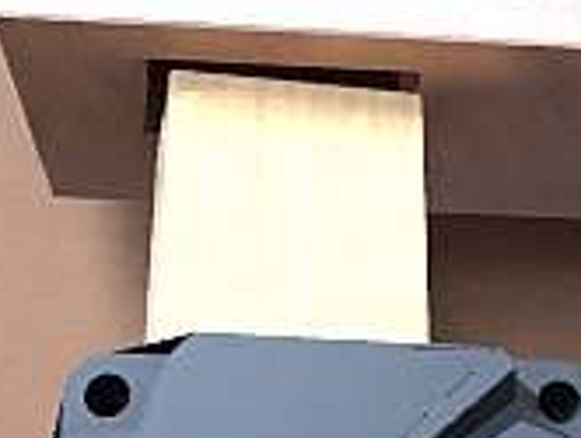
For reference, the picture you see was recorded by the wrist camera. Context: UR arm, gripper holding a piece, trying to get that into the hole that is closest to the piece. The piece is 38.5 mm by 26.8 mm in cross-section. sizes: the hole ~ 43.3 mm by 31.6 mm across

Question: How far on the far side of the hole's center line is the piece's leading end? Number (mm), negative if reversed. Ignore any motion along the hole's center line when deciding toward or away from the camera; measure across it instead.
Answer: -0.2

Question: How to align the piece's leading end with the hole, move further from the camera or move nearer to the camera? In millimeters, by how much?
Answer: Further, 0.2 mm

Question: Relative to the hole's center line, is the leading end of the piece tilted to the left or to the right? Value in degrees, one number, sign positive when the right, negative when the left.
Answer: -0.6

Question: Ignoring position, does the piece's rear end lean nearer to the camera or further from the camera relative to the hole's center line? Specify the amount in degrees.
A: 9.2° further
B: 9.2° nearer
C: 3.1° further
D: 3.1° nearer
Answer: B

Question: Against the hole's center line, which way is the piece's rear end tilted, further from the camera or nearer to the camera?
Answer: Nearer

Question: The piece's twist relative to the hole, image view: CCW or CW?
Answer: CW

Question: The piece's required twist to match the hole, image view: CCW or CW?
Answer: CCW
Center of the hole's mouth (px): (275, 104)
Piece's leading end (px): (285, 124)
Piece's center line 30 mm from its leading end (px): (282, 297)
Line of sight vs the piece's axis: 59.4°
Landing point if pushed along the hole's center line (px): (286, 104)
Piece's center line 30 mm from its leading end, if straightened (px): (279, 308)
